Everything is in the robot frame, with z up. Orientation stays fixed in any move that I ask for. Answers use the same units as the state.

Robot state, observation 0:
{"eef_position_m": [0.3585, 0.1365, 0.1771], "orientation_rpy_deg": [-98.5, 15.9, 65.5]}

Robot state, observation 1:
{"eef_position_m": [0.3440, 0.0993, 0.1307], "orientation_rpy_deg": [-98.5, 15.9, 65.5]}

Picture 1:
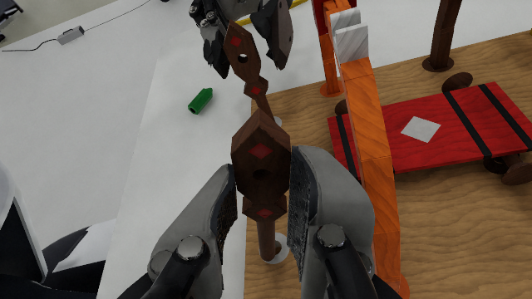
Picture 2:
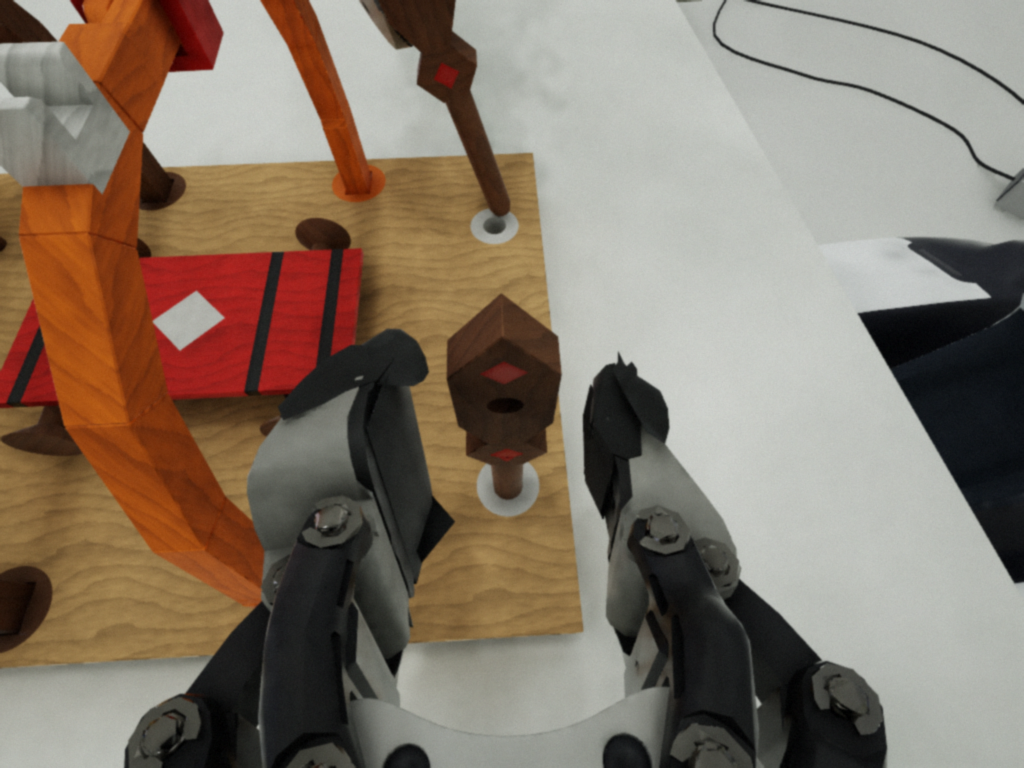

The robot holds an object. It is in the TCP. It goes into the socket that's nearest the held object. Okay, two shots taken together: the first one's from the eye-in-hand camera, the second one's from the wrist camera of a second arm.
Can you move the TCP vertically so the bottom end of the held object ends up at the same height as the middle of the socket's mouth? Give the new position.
[0.3440, 0.0993, 0.1273]
